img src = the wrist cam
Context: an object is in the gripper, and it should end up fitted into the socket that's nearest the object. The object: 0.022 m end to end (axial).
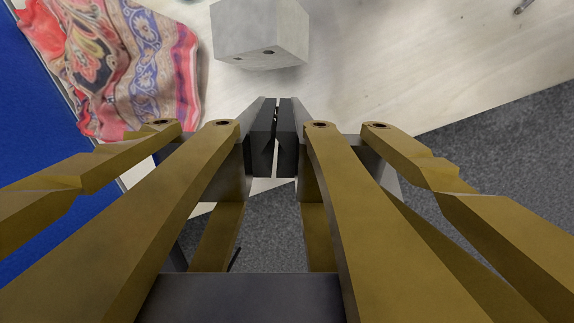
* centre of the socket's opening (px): (268, 52)
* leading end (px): (277, 106)
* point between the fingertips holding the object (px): (278, 113)
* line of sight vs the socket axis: 73°
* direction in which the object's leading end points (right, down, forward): [0.00, -0.98, -0.19]
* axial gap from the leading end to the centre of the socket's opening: 34.7 mm
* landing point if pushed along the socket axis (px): (276, 51)

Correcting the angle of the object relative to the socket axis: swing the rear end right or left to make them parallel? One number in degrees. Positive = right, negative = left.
1

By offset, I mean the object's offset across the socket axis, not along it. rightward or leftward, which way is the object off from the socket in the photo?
rightward

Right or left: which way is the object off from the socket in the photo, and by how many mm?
Right, 5.4 mm
